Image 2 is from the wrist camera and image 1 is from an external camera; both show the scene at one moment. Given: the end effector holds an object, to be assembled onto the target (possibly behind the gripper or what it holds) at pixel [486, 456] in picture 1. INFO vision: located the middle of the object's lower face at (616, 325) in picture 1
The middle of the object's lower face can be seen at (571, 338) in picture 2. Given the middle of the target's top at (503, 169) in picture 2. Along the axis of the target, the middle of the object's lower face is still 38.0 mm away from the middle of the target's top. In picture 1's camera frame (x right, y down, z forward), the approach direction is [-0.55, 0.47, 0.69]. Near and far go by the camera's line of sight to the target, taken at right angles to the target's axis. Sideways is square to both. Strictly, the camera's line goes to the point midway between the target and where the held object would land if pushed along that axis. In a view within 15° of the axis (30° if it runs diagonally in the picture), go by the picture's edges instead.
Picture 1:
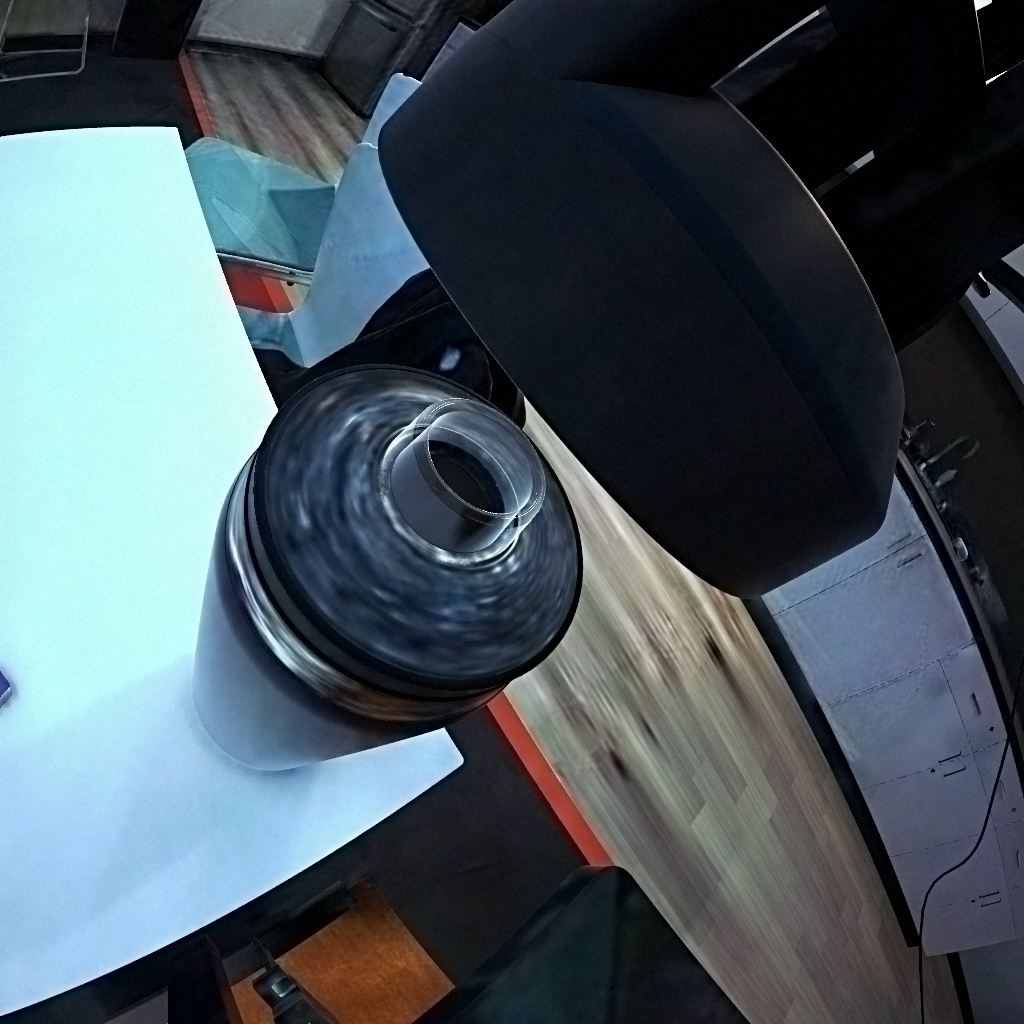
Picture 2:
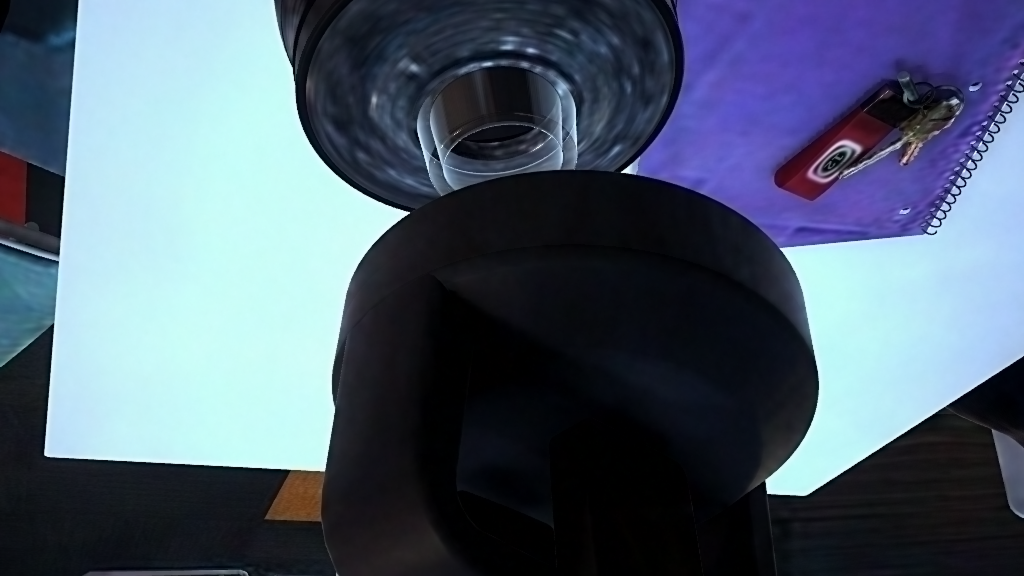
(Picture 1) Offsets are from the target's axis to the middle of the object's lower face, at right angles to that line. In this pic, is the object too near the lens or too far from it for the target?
Too near
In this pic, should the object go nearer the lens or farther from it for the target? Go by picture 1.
Farther
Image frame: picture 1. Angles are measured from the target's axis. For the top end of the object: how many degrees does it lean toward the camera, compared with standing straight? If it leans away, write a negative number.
-9.5°
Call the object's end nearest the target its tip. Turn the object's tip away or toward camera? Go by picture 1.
away
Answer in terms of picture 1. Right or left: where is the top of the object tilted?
right
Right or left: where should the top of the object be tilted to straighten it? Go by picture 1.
left
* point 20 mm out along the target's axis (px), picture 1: (552, 388)
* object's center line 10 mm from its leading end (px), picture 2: (571, 387)
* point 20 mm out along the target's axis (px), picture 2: (516, 254)
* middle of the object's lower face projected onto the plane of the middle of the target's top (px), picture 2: (540, 165)
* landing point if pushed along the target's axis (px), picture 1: (468, 476)
